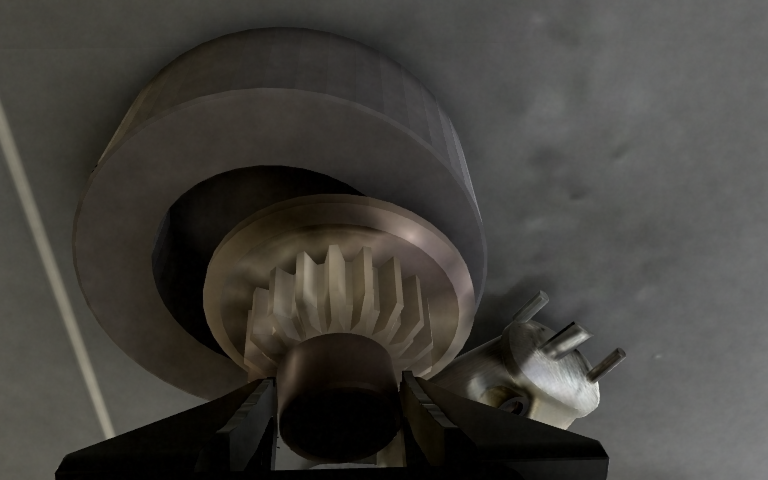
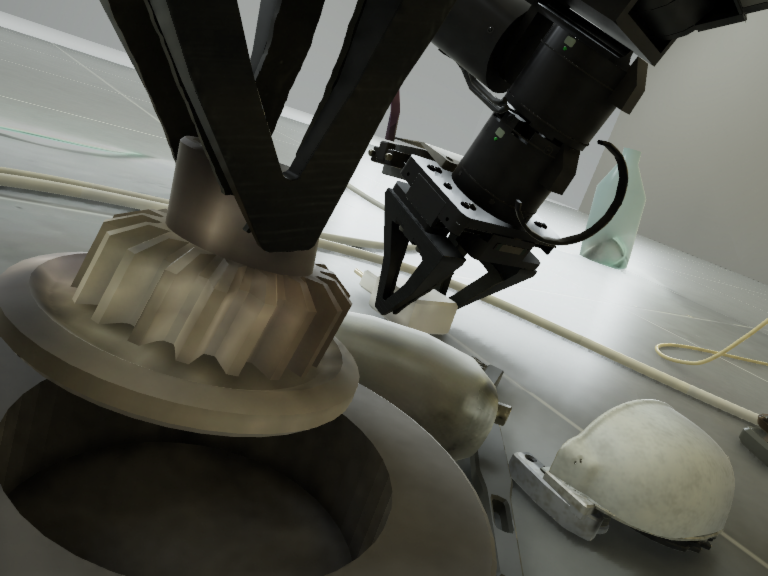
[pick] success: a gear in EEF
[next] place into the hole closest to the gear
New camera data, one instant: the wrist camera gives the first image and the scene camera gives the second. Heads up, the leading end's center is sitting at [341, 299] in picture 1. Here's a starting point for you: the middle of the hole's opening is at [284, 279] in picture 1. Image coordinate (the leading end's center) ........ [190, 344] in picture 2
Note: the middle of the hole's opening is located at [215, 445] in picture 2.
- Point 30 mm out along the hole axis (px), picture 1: [276, 346]
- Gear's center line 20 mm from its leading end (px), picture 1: [340, 350]
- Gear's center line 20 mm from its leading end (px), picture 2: [218, 265]
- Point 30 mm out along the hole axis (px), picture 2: [253, 321]
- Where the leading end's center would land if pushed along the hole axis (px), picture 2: [174, 400]
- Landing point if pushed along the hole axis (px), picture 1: [341, 268]
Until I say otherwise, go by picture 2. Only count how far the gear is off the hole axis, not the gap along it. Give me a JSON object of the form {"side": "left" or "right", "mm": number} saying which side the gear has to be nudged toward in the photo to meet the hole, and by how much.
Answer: {"side": "right", "mm": 12}
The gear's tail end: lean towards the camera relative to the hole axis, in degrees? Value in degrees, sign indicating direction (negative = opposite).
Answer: -1
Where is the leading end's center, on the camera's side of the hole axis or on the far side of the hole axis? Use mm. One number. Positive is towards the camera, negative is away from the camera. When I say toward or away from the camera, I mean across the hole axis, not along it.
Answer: -15
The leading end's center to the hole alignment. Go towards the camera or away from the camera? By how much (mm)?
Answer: 15 mm towards
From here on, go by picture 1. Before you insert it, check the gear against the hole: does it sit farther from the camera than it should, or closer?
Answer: Closer
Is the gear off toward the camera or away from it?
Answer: toward
